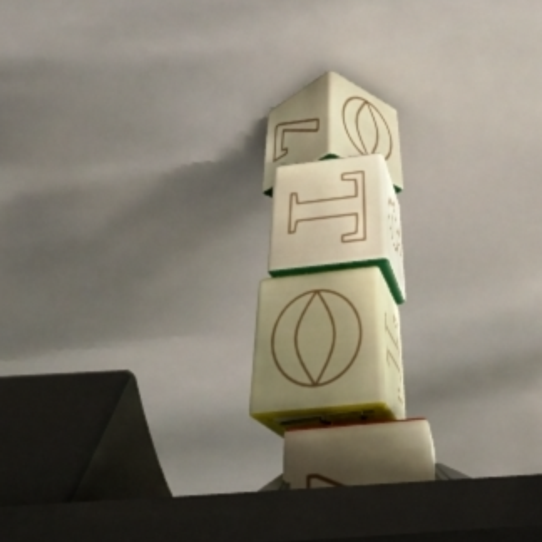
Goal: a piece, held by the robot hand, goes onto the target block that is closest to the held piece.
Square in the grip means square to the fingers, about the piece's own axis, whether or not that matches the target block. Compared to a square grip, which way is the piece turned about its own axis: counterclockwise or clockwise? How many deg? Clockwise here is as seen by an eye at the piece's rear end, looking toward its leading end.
Counterclockwise, 8 degrees

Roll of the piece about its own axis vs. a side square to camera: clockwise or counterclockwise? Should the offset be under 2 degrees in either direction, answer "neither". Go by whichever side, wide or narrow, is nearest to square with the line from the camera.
Counterclockwise

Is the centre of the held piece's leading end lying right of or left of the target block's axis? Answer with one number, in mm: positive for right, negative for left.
7

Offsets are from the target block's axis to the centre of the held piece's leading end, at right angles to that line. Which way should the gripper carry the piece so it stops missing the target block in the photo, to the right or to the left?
It should carry it to the left.

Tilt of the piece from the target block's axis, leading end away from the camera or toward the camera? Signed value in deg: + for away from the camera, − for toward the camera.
0

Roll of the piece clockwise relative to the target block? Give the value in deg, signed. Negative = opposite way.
5

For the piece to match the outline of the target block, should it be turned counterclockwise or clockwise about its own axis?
Counterclockwise

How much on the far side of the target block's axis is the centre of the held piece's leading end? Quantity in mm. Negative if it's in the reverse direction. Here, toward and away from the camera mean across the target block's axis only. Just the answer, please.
0
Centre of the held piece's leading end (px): (363, 436)
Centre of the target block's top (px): (332, 426)
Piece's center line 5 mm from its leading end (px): (364, 462)
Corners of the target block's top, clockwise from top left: (246, 417), (385, 404), (407, 434), (287, 444)
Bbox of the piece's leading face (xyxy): [282, 415, 433, 454]
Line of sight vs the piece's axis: 80 degrees
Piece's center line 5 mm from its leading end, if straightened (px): (364, 462)
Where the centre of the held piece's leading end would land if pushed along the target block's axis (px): (363, 425)
